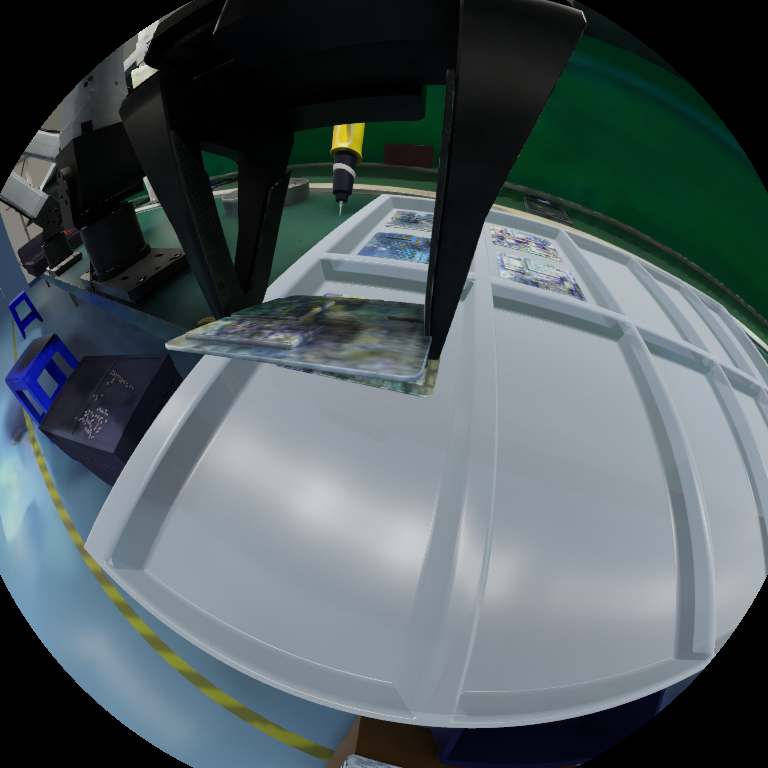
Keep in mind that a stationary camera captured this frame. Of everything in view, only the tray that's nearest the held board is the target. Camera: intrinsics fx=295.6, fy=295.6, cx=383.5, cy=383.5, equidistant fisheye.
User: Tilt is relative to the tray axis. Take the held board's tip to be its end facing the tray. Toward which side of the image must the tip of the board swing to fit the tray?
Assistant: Right
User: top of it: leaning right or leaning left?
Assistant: right
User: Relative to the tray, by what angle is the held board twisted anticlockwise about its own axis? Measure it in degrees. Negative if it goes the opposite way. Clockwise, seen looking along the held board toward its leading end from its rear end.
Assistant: +1
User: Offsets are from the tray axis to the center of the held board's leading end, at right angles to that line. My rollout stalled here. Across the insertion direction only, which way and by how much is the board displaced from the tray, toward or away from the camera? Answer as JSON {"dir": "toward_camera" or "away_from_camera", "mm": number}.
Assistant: {"dir": "away_from_camera", "mm": 1}
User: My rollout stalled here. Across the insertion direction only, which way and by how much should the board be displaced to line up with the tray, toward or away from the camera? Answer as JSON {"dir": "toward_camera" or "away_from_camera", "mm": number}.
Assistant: {"dir": "toward_camera", "mm": 1}
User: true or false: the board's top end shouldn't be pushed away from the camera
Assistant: true
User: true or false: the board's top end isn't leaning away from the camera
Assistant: false
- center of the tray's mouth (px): (335, 375)
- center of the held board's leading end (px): (326, 320)
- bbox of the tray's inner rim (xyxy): [102, 257, 476, 717]
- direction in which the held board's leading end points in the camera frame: [-0.05, 0.90, 0.43]
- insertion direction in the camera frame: [-0.02, 0.67, 0.74]
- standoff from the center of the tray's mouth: 21 mm
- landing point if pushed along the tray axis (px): (333, 374)
